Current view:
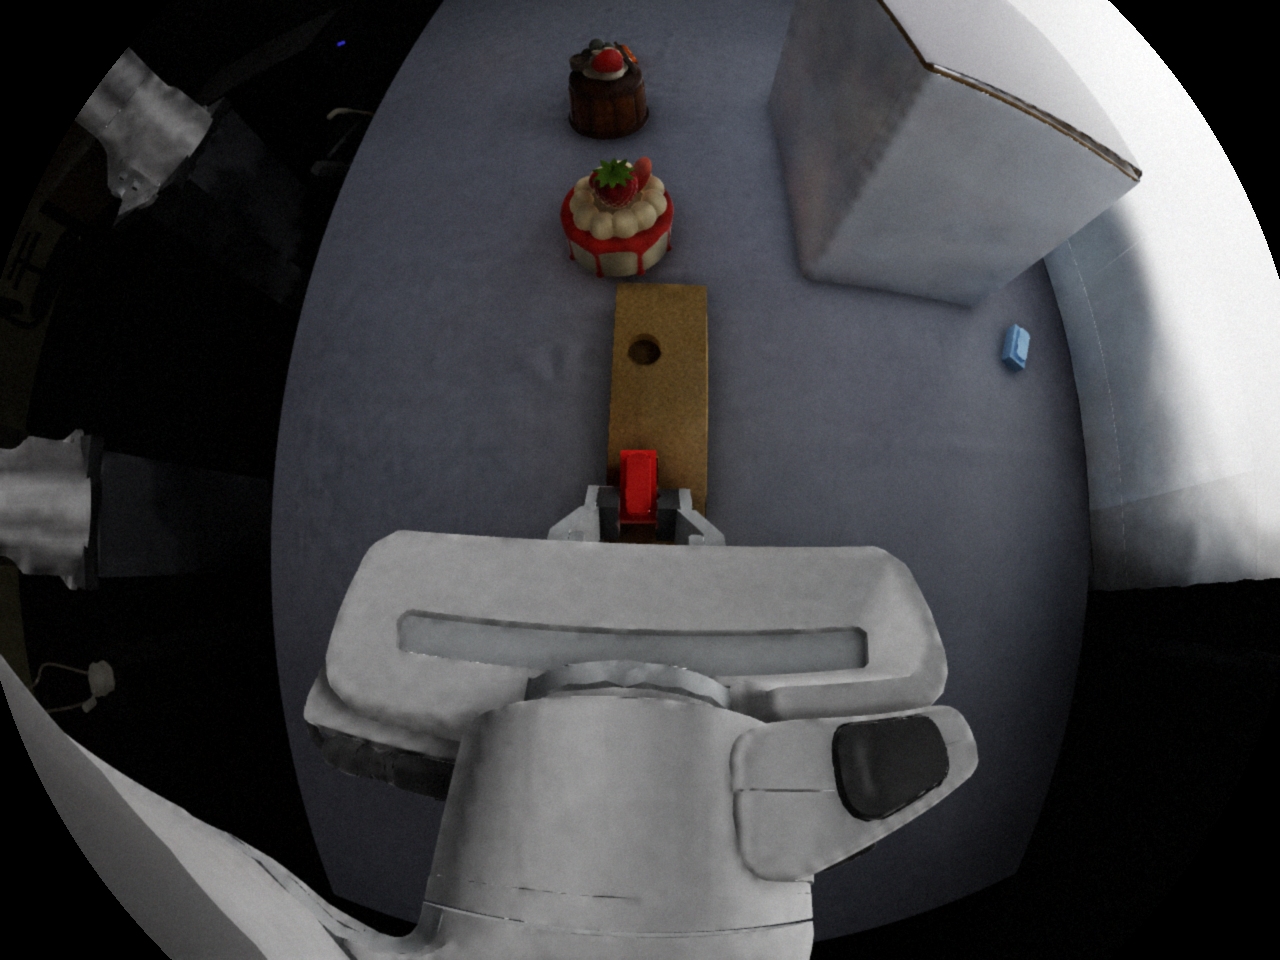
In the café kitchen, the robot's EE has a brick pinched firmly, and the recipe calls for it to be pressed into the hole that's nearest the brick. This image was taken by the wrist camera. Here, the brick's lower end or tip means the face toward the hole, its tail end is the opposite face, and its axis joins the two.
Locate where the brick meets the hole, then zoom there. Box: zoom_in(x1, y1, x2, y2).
zoom_in(560, 410, 690, 540)
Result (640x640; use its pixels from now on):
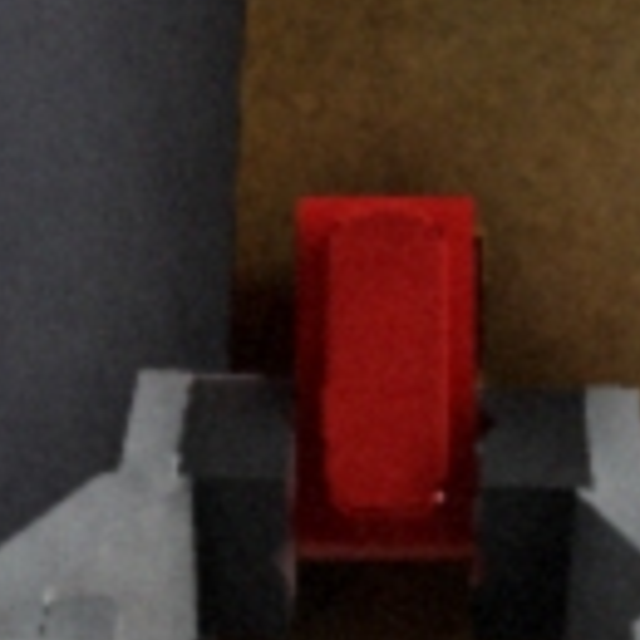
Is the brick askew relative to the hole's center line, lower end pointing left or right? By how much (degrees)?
0°
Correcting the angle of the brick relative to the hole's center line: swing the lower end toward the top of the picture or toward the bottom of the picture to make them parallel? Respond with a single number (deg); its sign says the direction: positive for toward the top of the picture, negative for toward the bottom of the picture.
6
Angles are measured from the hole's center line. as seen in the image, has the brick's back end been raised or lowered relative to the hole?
it's been raised.
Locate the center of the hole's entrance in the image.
(389, 390)
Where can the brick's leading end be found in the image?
(387, 388)
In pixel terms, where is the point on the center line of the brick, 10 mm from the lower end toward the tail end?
(385, 367)
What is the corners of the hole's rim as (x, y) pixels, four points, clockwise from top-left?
(304, 217), (486, 222), (475, 567), (291, 560)
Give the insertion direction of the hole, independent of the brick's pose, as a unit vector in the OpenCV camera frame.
[0.01, 0.10, 0.99]
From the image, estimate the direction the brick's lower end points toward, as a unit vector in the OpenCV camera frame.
[0.01, 0.20, 0.98]
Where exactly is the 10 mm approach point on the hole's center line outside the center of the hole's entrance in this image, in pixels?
(387, 381)
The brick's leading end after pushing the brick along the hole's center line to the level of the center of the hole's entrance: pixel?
(388, 395)
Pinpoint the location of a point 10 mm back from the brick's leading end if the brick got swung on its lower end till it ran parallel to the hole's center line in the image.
(385, 379)
